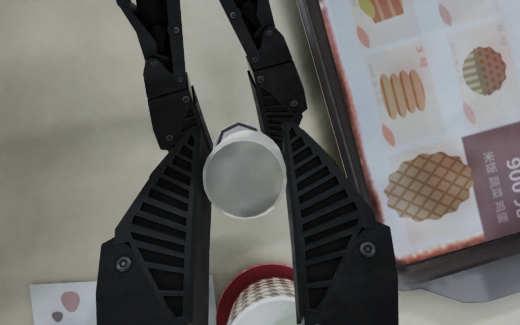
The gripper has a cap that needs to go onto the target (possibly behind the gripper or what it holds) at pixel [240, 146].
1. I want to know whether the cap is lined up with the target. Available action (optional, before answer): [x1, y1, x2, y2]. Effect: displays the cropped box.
[170, 70, 330, 230]
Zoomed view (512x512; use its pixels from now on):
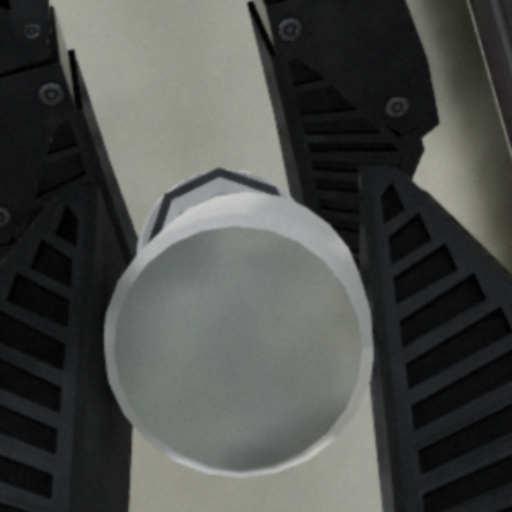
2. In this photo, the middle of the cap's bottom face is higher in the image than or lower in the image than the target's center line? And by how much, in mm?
Lower, 10 mm
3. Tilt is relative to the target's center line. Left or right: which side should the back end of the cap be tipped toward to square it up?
Right
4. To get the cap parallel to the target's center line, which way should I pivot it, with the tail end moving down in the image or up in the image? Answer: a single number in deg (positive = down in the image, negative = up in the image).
-10.9
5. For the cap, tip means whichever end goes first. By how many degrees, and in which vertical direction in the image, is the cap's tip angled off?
10.9° up
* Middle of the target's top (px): [224, 245]
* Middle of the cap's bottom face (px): [249, 307]
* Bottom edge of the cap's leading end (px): [250, 419]
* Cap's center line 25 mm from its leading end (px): [238, 348]
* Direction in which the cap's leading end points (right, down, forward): [0.02, -0.17, 0.99]
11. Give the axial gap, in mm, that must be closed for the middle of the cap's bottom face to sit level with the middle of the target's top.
Can't tell exactly from nearly end-on: about 19 to 39 mm. A look from the side would help.
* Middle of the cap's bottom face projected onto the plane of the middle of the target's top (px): [247, 308]
